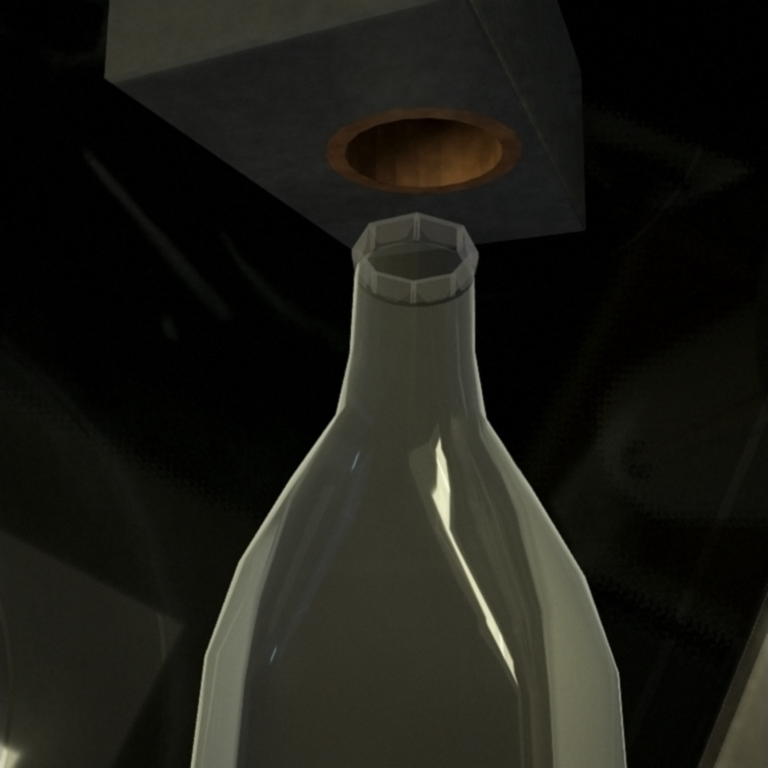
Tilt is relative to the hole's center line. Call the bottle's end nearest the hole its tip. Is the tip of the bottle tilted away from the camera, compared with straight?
Yes
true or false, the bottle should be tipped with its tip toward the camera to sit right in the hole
true
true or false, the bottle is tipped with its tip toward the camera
false
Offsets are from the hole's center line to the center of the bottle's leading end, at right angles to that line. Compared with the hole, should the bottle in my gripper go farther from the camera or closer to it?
It should go closer to the camera.
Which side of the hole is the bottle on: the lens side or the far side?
the far side
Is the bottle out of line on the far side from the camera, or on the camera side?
On the far side from the camera, 9.7 mm.
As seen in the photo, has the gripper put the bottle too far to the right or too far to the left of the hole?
It has put it too far to the left.
